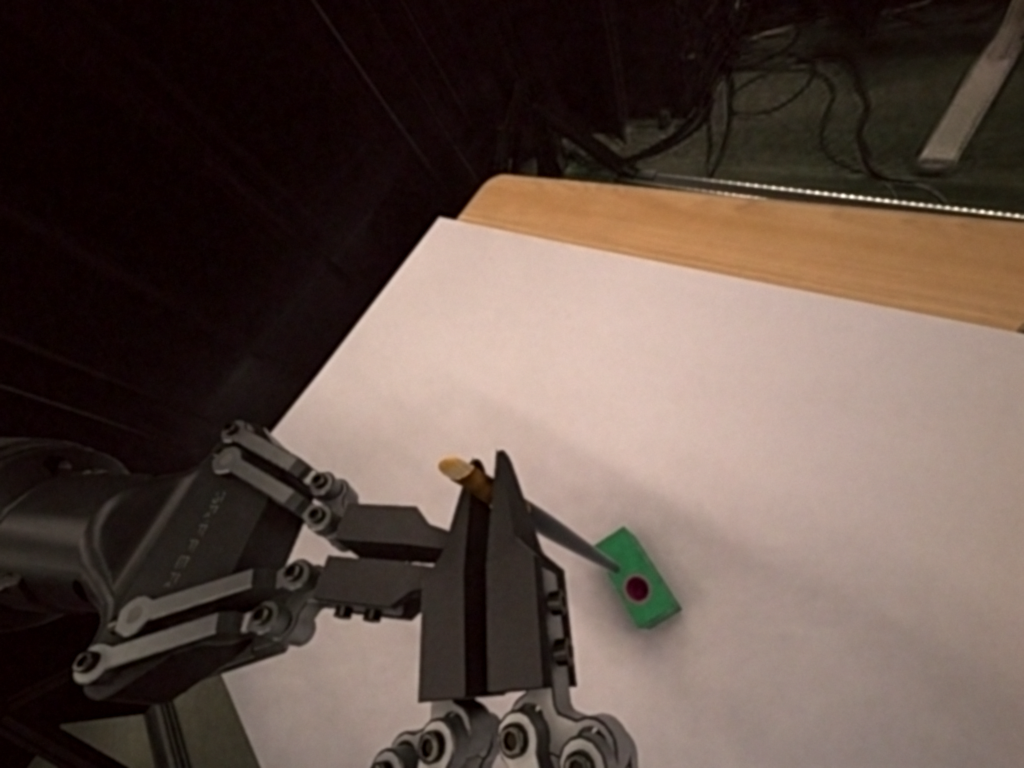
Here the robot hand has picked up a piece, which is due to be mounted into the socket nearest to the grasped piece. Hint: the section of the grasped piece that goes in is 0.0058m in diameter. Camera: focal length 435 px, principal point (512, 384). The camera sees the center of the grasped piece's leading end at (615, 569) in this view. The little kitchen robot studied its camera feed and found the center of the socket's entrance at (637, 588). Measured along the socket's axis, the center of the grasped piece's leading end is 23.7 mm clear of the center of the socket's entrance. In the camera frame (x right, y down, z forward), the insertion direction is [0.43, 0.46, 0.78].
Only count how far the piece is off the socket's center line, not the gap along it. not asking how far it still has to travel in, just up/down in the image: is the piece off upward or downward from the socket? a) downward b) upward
b

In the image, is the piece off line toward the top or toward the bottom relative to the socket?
Toward the top

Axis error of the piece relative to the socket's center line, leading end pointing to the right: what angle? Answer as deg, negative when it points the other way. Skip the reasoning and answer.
+2

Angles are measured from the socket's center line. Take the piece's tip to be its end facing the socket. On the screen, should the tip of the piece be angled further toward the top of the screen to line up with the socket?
Yes

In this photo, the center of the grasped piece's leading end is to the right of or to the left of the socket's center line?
Left

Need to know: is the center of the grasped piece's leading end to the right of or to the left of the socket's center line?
Left
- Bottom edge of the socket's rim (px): (638, 600)
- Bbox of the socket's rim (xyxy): [626, 577, 648, 600]
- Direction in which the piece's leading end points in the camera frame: [0.46, 0.49, 0.74]
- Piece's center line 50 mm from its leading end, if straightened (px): (586, 553)
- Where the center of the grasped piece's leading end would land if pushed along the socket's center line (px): (626, 574)
